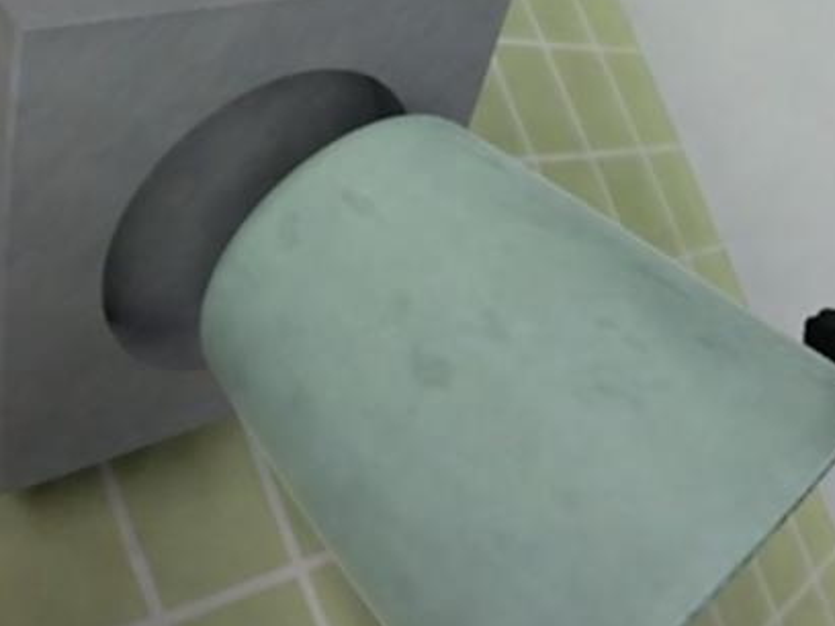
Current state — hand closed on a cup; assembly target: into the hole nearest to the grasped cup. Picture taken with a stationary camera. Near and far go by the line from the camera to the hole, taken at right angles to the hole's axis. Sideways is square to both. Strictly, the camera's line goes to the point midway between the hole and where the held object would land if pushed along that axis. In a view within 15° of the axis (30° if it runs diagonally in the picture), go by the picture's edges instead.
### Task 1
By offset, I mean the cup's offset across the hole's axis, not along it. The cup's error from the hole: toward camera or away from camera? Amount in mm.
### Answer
Away from camera, 6.0 mm.

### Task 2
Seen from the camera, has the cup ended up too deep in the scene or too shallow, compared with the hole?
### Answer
Too deep

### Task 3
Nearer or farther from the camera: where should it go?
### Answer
nearer

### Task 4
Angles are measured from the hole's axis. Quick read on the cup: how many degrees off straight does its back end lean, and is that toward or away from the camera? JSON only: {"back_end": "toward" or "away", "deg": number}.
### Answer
{"back_end": "away", "deg": 5.2}

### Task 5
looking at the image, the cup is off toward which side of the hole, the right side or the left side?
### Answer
the right side
